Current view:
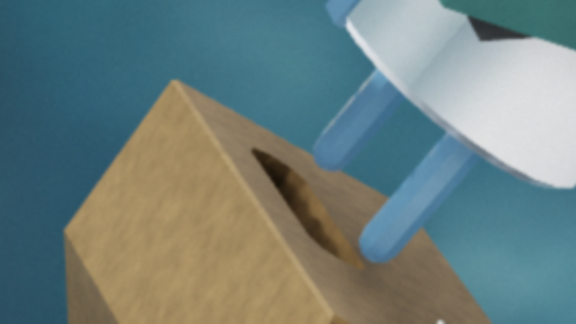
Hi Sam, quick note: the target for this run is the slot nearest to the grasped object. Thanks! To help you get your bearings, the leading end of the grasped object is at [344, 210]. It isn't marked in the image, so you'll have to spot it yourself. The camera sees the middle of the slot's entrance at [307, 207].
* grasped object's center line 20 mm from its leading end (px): [456, 79]
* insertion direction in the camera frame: [-0.58, 0.80, 0.15]
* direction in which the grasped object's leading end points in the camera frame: [-0.63, 0.74, 0.22]
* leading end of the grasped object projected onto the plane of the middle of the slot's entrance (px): [324, 237]

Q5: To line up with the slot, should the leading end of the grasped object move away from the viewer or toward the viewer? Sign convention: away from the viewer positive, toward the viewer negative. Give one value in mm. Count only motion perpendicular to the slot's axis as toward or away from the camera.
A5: 7

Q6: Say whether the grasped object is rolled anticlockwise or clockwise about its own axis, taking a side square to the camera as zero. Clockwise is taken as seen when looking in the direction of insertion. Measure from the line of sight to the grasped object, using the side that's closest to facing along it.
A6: anticlockwise

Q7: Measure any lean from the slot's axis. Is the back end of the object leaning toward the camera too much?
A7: Yes

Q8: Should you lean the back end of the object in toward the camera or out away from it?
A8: away

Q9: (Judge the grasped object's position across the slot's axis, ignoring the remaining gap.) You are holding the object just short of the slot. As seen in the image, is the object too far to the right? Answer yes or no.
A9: Yes

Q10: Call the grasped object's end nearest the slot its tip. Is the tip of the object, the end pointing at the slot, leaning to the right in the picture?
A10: No
